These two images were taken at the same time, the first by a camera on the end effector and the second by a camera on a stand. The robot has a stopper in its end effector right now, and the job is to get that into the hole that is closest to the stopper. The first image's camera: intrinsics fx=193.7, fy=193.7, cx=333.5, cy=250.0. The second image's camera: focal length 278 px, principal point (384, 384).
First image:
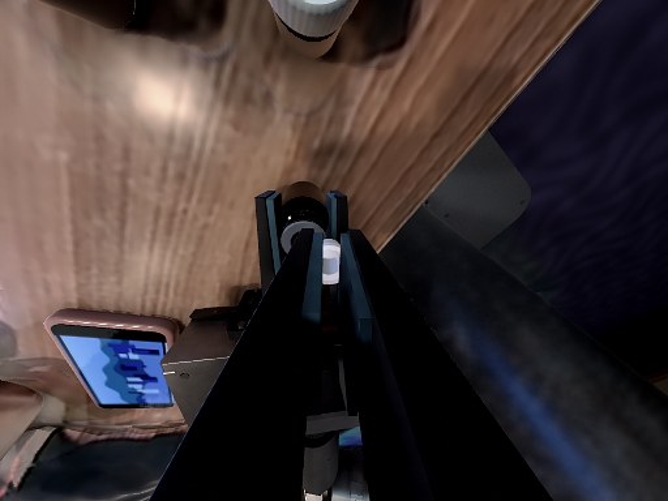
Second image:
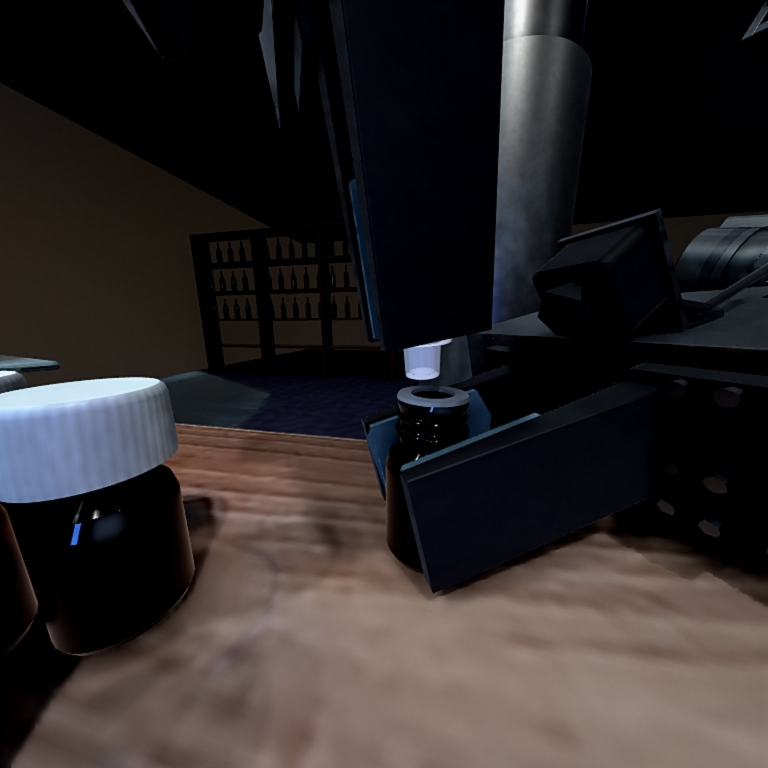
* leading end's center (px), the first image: (328, 249)
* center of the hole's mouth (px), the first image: (304, 242)
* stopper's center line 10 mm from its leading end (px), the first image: (329, 262)
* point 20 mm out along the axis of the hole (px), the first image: (304, 275)
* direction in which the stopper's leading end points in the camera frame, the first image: [-0.04, -0.50, 0.87]
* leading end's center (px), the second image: (422, 374)
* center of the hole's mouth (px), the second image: (432, 393)
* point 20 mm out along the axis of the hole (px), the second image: (435, 315)
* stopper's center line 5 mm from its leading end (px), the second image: (422, 358)
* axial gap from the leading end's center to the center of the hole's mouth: 3.1 mm
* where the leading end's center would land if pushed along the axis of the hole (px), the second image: (422, 384)
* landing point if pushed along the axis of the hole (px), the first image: (327, 245)
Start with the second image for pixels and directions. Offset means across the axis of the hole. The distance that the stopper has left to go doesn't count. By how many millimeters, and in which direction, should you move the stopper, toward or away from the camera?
9.6 mm toward the camera
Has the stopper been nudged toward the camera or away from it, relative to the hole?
Away from it
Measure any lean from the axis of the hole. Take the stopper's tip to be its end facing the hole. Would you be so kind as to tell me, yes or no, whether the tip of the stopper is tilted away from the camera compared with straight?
Yes
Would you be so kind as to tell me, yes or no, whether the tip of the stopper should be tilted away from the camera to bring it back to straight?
No
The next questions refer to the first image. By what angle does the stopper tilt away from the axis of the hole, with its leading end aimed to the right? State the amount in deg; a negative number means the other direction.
+5
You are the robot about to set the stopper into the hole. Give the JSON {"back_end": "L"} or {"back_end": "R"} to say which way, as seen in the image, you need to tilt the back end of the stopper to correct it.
{"back_end": "R"}
